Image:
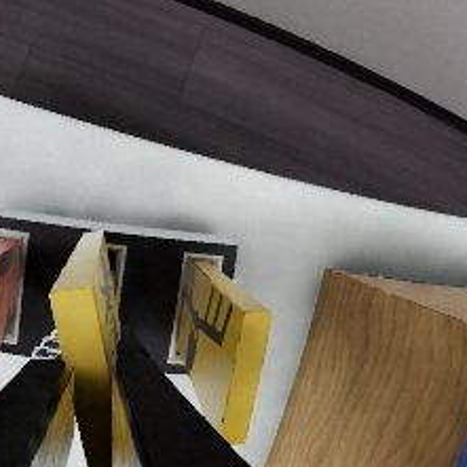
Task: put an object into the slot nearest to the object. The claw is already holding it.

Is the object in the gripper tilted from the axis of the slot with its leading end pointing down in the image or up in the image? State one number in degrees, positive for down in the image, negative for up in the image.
+1

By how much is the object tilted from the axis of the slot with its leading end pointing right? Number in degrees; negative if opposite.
0

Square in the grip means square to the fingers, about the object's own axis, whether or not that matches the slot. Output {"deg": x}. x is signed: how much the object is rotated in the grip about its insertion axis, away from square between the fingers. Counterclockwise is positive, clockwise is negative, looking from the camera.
{"deg": 13}

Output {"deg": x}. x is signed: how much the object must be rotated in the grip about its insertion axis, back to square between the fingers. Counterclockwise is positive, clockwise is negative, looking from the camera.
{"deg": -13}

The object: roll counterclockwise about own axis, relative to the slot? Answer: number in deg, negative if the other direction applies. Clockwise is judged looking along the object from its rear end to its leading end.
+17

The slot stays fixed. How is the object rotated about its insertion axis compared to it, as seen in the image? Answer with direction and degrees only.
counterclockwise 17 degrees

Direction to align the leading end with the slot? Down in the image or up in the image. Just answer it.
down

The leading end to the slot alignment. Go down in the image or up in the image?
down

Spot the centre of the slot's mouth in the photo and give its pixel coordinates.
(99, 301)

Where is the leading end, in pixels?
(101, 279)

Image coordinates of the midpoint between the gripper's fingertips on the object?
(97, 349)

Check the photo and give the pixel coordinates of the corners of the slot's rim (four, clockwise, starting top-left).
(90, 247), (120, 250), (107, 352), (78, 349)

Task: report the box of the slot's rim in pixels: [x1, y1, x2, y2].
[78, 247, 120, 352]

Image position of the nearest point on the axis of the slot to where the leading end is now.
(99, 301)

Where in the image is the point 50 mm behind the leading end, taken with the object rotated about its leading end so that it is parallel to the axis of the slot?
(98, 321)

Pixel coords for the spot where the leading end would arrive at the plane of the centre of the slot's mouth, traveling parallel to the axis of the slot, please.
(101, 279)
